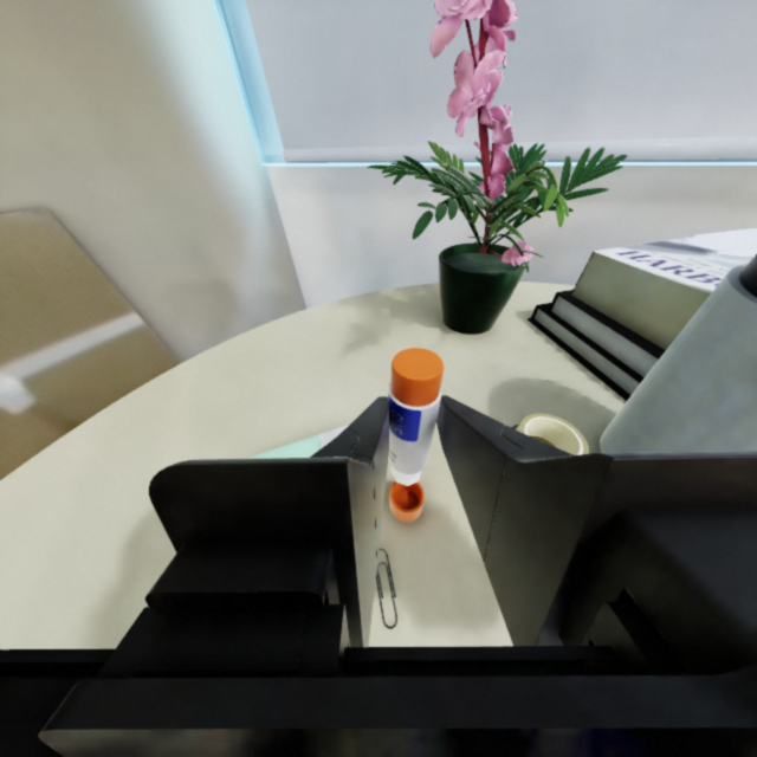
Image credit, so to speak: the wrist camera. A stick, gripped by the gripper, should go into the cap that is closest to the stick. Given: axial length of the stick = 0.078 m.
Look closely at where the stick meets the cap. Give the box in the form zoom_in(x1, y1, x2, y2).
zoom_in(350, 400, 510, 560)
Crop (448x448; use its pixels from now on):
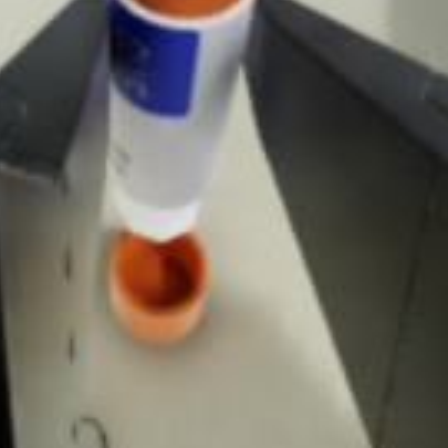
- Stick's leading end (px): (157, 200)
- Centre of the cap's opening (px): (159, 264)
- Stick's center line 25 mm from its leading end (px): (165, 130)
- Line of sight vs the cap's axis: 21°
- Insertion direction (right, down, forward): [0.04, 0.71, 0.70]
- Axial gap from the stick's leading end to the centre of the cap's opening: 2.54 cm
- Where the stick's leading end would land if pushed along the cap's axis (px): (153, 252)
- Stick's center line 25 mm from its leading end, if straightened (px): (163, 134)
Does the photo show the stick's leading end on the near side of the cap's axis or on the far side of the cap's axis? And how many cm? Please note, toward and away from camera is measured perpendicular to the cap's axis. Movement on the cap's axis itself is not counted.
0.25 cm to the far side
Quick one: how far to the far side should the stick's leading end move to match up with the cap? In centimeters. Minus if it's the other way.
-0.25
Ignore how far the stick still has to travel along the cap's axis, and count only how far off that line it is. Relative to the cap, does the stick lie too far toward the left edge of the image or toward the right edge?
It lies too far toward the left edge.
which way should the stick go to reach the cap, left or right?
right
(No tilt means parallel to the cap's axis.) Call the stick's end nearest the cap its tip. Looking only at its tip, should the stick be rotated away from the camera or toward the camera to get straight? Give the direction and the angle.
Away from the camera, 2°
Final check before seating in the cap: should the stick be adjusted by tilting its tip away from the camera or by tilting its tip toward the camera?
It should be adjusted by tilting its tip 2° away from the camera.
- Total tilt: 2°
